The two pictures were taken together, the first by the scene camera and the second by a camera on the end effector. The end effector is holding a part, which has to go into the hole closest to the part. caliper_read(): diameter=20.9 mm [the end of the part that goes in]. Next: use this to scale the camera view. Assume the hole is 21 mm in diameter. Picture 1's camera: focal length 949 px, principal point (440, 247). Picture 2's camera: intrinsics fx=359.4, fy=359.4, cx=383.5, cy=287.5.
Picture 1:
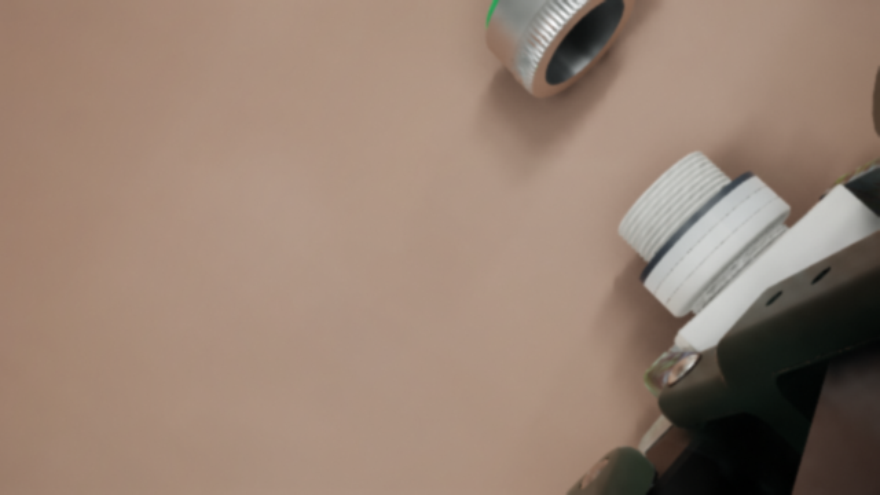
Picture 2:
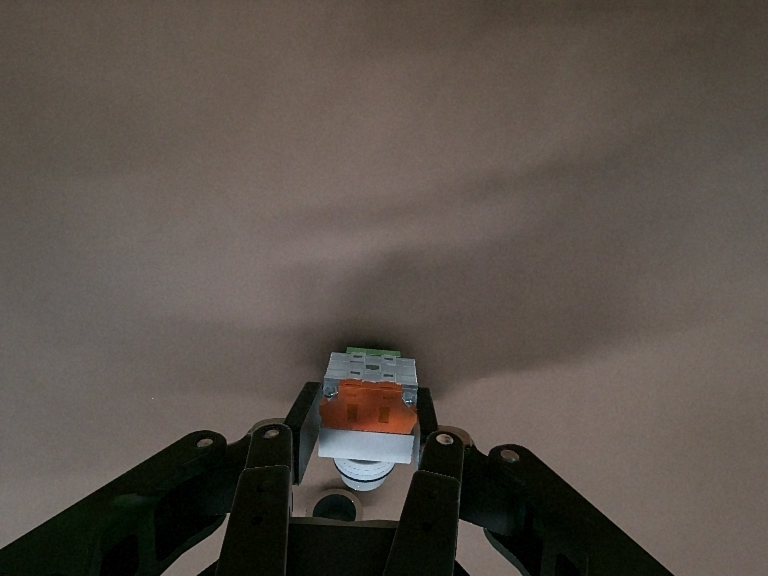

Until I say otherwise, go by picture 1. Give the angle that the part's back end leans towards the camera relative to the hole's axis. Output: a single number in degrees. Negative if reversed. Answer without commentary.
0

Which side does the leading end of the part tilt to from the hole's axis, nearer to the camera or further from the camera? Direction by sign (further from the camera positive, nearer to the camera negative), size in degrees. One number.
0

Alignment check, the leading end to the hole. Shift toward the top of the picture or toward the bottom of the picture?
Up

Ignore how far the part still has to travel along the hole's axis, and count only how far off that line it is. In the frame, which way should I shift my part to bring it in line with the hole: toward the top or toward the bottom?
top

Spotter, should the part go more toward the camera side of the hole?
No
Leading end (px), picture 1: (658, 192)
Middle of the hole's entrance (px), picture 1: (584, 42)
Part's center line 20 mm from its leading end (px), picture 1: (739, 270)
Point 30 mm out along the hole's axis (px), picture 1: (697, 143)
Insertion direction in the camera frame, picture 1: [-0.66, -0.69, 0.30]
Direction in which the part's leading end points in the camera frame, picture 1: [-0.65, -0.70, 0.29]
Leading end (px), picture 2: (363, 471)
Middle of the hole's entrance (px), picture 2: (334, 513)
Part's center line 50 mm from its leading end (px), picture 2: (371, 377)
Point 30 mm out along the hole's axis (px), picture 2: (336, 467)
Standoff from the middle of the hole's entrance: 32 mm
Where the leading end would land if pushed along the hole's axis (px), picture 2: (359, 521)
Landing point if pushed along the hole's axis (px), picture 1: (536, 79)

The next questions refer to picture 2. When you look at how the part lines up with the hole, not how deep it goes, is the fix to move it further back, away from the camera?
Yes

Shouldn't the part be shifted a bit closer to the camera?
No

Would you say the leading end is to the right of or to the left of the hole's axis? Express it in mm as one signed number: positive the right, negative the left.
13

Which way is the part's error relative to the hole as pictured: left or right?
Right

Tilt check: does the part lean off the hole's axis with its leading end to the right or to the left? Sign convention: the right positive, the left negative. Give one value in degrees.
-1
